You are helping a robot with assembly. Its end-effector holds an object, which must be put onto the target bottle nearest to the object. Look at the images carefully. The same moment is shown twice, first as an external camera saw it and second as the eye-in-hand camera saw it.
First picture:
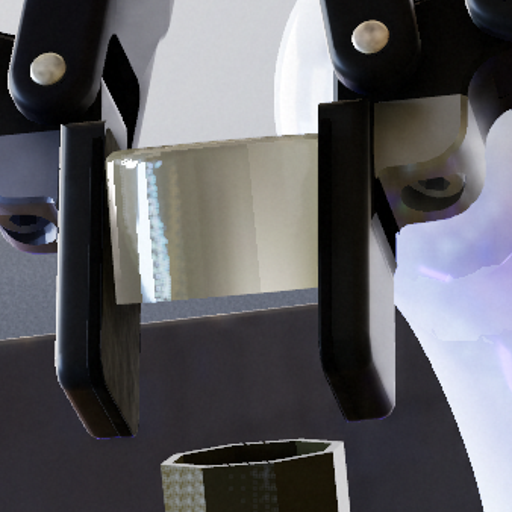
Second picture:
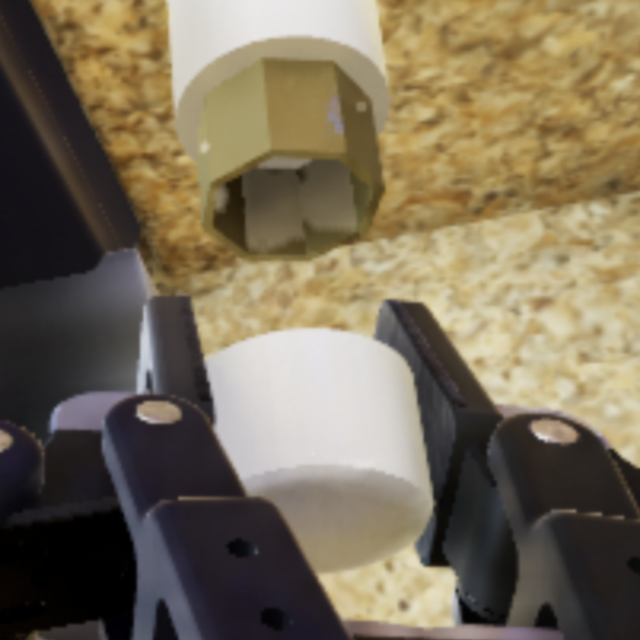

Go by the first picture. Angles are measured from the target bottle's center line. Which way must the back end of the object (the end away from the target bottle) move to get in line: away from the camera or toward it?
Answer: Toward it
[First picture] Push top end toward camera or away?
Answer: toward
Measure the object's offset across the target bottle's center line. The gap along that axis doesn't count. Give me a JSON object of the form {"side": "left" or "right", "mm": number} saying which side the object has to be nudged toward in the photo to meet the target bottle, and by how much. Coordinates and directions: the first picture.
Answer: {"side": "right", "mm": 0.9}
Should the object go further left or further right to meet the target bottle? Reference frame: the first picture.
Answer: right
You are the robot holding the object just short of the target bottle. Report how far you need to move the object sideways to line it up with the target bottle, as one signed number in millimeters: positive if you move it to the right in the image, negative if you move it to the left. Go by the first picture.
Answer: +0.9 mm
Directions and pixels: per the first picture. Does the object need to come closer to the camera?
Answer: No.
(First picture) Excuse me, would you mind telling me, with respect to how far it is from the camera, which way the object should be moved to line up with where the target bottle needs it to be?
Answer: Farther from the camera
